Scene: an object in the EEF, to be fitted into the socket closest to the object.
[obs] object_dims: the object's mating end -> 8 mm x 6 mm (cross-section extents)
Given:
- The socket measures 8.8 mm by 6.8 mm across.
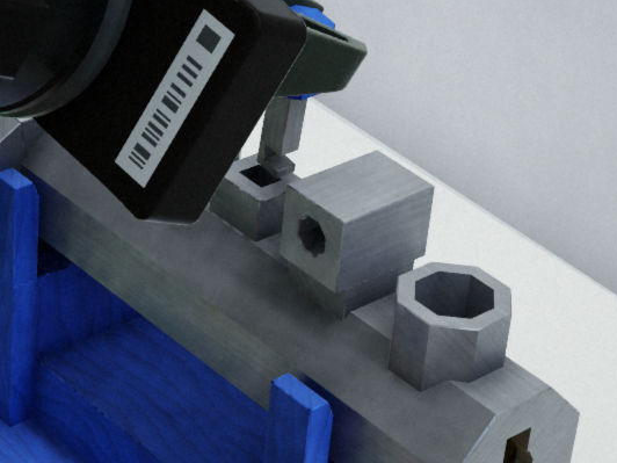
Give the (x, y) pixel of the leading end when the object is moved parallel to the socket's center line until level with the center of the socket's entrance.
(274, 177)
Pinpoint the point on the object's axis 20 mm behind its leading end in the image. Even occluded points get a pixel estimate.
(286, 101)
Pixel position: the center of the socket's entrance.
(260, 175)
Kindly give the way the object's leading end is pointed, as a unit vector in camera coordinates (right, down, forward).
[-0.16, 0.76, 0.63]
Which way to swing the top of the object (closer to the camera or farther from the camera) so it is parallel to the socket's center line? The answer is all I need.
Farther
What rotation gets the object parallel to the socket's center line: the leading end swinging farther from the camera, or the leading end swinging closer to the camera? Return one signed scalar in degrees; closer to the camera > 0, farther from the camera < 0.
7
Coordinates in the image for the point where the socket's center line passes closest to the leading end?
(261, 165)
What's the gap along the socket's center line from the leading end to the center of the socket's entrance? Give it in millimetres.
3.1 mm
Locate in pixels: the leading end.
(275, 166)
